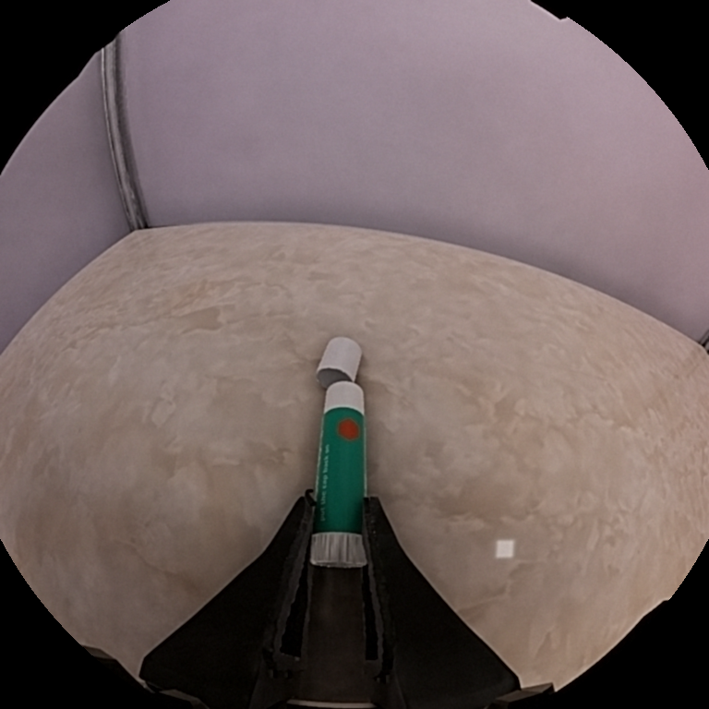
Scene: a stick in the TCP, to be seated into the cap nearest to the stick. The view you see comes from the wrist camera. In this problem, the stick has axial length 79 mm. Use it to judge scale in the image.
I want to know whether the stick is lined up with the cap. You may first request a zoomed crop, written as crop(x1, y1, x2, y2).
crop(240, 340, 430, 530)
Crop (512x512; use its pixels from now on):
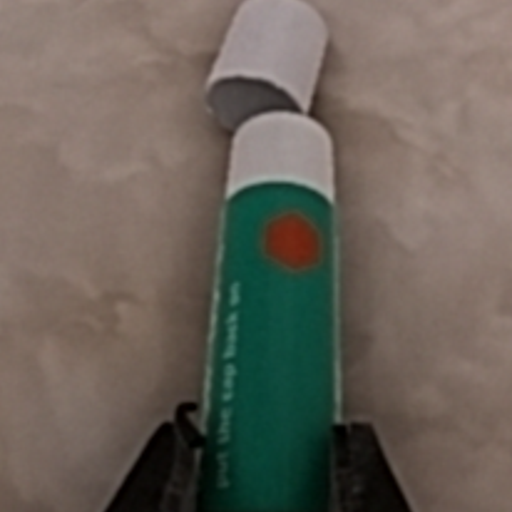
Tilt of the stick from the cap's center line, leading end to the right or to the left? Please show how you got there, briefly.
Leading end at [282, 145]
50 mm back along its center line: [272, 406]
If it were straight, that would be at [203, 408]
The difference has a component of 61.4 px to the right
At about 6.92 px/mm, that's 61.4 / 6.92 = 8.9 mm
Its rear end leans asin(8.9 / 50) = 10° that way, so its leading end points to the left
Answer: left
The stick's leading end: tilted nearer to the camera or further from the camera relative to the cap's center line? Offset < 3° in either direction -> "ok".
further
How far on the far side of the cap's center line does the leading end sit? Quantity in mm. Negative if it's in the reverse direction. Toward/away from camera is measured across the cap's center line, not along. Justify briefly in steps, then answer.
Leading end at [282, 145], cap at [253, 108]
Gap along the axis ≈ 5.4 mm
Pushed straight in, it lands at [289, 122]
Its miss has a component of 1.7 px further from the camera
Scale that way ≈ 3.13 px/mm
Offset = 1.7 / 3.13 = 0.5 mm
Answer: 0.5
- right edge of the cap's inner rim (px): [301, 124]
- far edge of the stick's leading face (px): [273, 175]
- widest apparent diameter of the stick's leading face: 98 px
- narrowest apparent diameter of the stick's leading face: 65 px
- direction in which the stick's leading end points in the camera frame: [0.01, -0.64, 0.77]
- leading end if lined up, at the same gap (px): [245, 131]
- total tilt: 14°
